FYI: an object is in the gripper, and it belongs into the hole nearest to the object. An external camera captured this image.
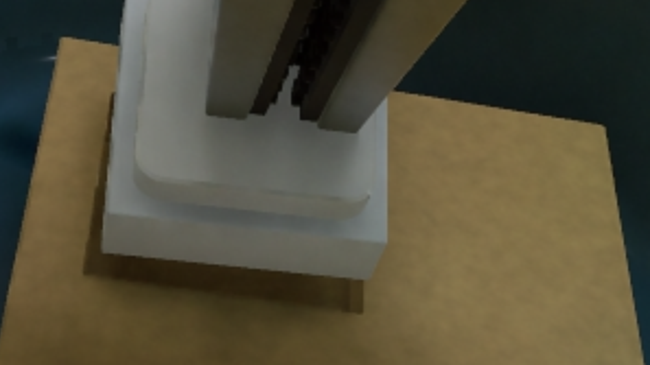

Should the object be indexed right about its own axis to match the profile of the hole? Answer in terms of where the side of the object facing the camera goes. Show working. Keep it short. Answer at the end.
Across its lower end, its midline runs from (110, 136) to (370, 166)
Matched to the hole, that would run from (111, 130) to (370, 172)
So it's rolled about 3° right
Answer: No

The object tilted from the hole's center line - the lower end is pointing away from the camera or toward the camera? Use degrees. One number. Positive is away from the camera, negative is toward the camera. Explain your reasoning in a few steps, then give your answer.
If it were straight, the object would be seen about 49° from end-on
It's seen about 32° from end-on
Its rear end leans 49 - 32 = 17° toward the camera, so its lower end points away from the camera
Answer: 17
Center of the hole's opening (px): (231, 198)
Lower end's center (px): (242, 151)
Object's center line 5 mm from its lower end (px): (248, 129)
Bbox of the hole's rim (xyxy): [81, 91, 363, 314]
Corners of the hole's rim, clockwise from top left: (111, 91), (362, 132), (363, 314), (81, 274)
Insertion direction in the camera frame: [-0.21, 0.69, 0.70]
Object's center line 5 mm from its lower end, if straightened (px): (249, 120)
